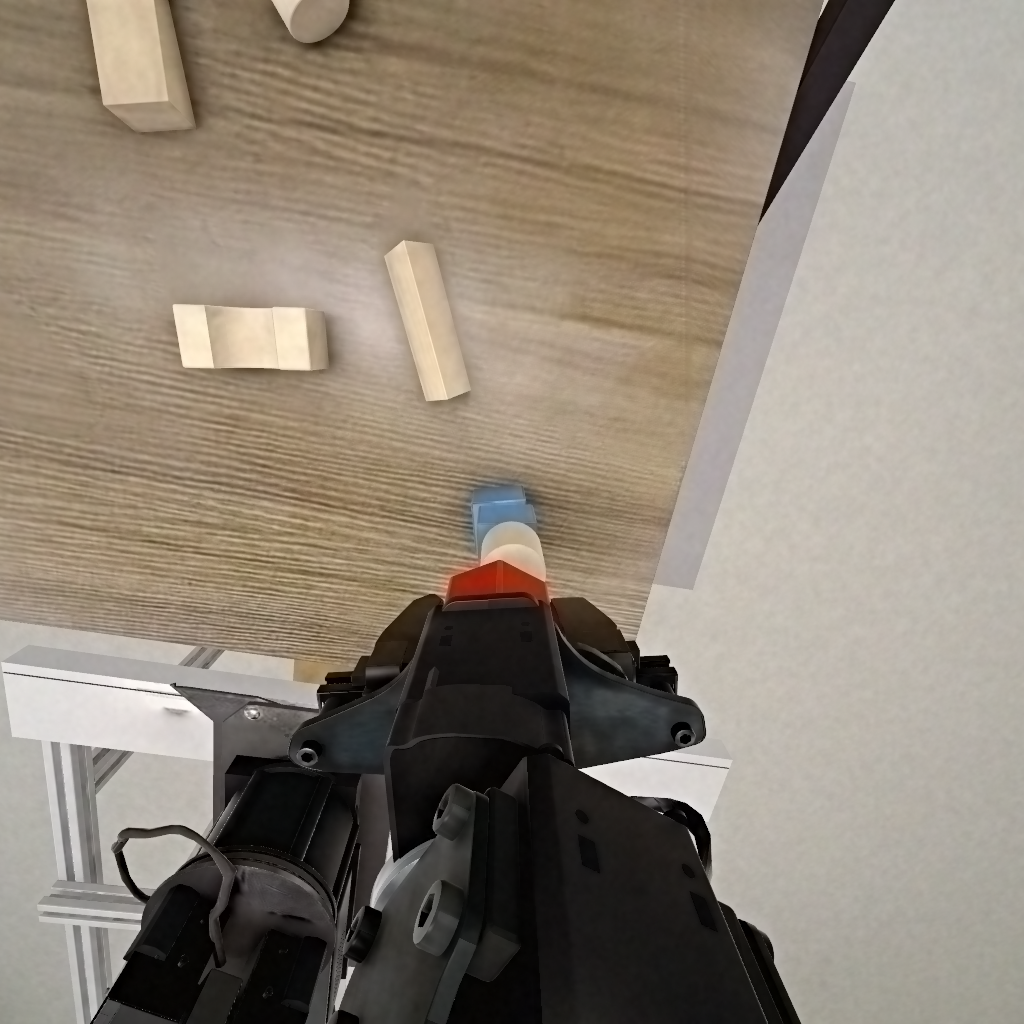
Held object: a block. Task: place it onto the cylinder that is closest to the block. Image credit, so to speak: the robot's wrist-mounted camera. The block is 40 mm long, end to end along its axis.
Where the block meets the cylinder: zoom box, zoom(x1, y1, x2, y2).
zoom(390, 480, 570, 660)
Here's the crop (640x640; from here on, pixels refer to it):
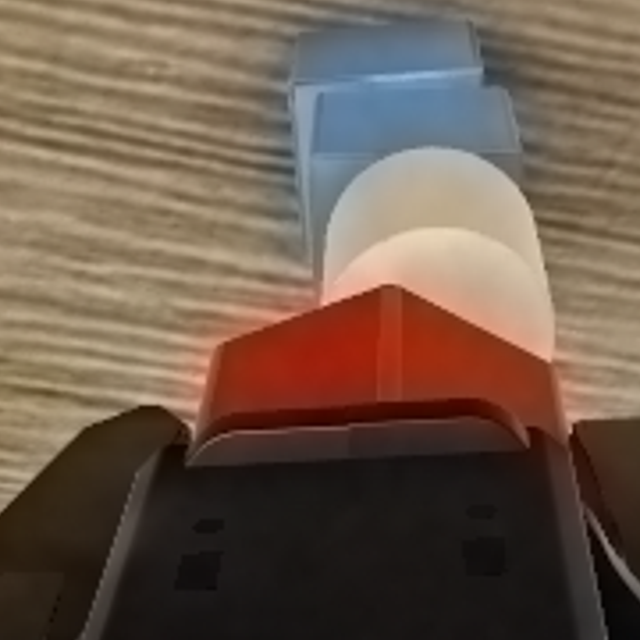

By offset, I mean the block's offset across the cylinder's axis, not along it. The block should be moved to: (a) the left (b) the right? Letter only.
b

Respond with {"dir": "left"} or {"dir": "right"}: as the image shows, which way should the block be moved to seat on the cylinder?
{"dir": "right"}

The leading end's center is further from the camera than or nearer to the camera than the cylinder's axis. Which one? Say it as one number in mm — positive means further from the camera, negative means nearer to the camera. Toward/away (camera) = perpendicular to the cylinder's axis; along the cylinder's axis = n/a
5

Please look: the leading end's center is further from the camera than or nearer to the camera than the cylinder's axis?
Further

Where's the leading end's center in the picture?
(394, 441)

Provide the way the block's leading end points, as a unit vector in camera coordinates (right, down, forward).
[-0.02, -0.32, 0.95]

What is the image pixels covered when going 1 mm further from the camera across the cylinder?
7.5

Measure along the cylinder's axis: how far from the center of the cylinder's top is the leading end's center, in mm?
17 mm

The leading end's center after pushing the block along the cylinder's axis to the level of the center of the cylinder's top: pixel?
(393, 375)
